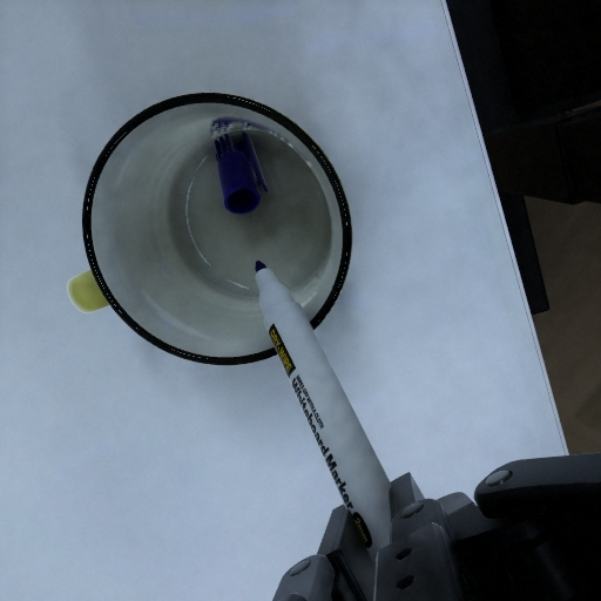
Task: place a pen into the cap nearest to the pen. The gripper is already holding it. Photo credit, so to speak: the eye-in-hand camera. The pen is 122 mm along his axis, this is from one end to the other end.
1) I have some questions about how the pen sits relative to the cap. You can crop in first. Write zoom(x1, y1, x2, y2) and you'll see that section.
zoom(150, 150, 340, 340)
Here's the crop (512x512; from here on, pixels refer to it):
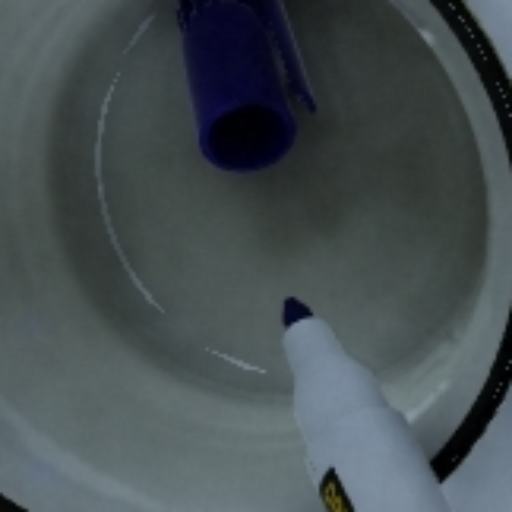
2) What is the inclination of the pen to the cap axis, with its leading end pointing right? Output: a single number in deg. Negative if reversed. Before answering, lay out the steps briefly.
Leading end at (288, 299)
30 mm back along its center line: (361, 452)
If it were straight, that would be at (330, 465)
The difference has a component of 33.0 px right
At about 7.41 px/mm, that's 33.0 / 7.41 = 4.5 mm
Its tail end leans asin(4.5 / 30) = 9° that way, so its leading end points left
Answer: -9
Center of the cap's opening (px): (248, 137)
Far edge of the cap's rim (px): (255, 166)
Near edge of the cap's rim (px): (240, 106)
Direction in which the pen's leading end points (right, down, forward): [-0.37, -0.73, 0.57]
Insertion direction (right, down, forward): [-0.23, -0.79, 0.57]
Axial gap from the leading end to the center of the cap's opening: 33.3 mm
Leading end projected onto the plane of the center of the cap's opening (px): (250, 145)
